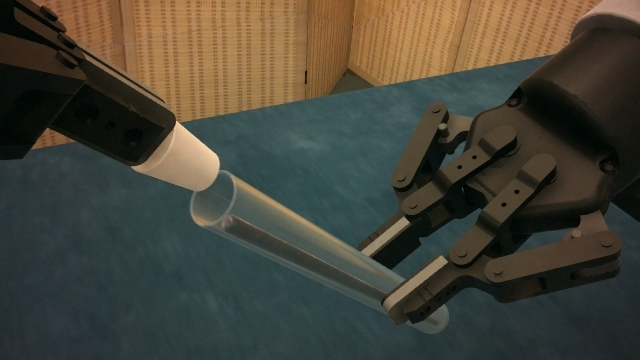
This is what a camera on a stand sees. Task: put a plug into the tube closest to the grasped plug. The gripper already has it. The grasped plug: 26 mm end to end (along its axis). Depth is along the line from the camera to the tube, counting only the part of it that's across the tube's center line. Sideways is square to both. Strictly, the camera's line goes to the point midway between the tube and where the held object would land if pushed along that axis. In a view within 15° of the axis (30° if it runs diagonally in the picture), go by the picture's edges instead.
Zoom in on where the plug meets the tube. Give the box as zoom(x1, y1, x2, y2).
zoom(140, 100, 280, 240)
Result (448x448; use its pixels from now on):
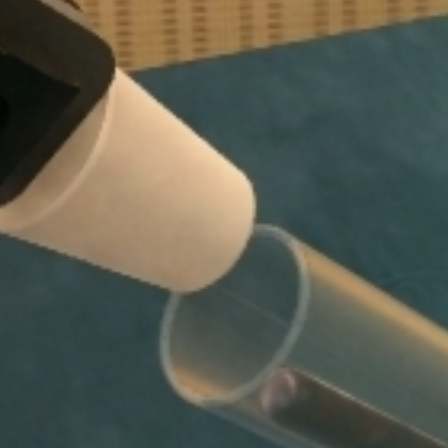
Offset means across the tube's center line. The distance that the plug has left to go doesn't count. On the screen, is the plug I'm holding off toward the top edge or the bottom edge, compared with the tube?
top
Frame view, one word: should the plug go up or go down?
down
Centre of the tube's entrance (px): (230, 312)
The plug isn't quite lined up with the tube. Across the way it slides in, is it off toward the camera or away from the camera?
away
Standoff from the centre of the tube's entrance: 1.7 mm
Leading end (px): (205, 230)
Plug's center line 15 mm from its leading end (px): (109, 176)
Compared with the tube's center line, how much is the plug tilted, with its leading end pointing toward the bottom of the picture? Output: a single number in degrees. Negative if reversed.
-0.7
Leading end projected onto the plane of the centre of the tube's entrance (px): (215, 236)
